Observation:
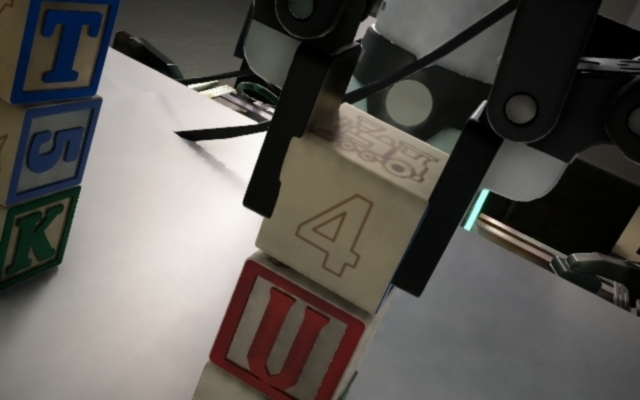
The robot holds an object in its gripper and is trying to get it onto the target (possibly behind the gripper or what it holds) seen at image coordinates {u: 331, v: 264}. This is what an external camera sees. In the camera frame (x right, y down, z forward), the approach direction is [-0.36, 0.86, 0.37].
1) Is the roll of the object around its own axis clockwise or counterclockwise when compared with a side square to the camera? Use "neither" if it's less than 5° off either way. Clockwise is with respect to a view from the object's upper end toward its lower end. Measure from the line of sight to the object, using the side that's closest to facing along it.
clockwise
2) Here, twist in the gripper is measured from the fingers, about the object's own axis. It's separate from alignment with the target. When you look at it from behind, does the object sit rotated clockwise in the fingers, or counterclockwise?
clockwise
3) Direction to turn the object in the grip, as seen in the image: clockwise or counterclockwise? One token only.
counterclockwise
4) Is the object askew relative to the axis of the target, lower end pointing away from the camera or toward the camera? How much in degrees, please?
8° away
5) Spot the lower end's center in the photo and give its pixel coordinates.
(337, 255)
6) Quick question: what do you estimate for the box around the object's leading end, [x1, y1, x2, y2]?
[252, 202, 413, 319]
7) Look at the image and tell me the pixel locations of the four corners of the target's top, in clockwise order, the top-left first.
(246, 255), (300, 216), (405, 272), (369, 323)
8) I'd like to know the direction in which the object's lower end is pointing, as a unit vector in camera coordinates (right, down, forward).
[-0.32, 0.81, 0.49]
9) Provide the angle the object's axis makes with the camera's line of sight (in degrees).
57
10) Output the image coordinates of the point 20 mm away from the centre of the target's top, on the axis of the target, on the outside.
(364, 189)
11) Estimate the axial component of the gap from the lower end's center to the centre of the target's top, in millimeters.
2.8
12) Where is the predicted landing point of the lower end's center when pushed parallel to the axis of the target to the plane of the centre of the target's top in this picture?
(332, 265)
